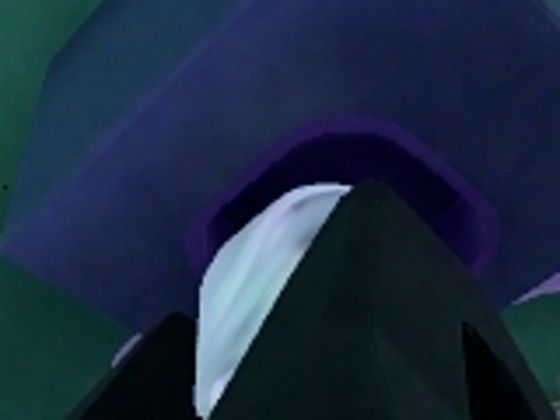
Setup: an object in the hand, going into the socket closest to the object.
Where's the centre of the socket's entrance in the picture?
[344, 245]
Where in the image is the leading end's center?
[321, 258]
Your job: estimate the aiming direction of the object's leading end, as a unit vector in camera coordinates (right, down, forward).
[0.01, -0.73, 0.68]
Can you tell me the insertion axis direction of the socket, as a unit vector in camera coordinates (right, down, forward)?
[0.02, -0.73, 0.68]
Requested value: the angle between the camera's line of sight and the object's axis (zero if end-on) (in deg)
44
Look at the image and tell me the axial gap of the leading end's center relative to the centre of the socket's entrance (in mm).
1
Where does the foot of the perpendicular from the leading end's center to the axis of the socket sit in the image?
[345, 255]
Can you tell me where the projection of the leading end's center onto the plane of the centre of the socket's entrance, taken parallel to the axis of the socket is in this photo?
[320, 249]
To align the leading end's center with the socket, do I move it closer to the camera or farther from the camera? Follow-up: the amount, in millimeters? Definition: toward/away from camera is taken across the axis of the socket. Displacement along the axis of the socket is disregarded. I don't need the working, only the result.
0 mm
